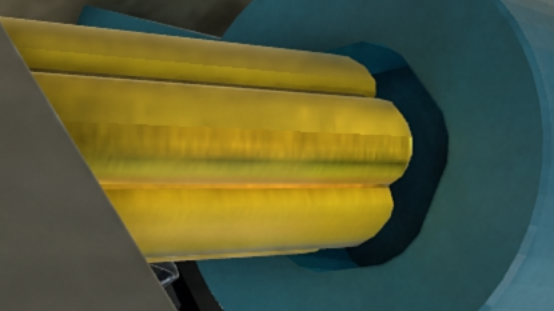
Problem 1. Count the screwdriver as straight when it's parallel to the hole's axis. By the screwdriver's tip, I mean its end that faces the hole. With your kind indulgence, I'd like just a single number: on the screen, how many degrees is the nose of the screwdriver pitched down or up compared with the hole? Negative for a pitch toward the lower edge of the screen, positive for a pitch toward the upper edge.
+5°

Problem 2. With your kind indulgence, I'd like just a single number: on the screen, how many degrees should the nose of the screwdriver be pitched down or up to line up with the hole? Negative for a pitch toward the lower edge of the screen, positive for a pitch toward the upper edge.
-5°

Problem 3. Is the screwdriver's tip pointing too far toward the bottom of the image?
No

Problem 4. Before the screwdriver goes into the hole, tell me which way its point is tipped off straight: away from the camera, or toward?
Away
